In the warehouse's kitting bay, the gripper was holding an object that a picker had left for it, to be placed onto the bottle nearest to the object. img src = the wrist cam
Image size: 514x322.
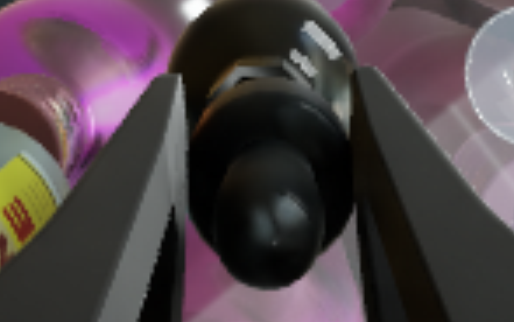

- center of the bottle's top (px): (260, 121)
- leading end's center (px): (270, 157)
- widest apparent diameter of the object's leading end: 167 px
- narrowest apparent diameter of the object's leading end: 159 px
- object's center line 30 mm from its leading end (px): (268, 229)
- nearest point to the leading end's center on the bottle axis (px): (259, 133)
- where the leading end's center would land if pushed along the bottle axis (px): (270, 144)
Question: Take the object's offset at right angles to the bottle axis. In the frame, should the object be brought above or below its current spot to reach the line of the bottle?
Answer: Above
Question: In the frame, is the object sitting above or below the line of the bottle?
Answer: Below
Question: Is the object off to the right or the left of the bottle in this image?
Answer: The right
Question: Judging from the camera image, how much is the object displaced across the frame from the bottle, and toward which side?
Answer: 1 mm toward the right
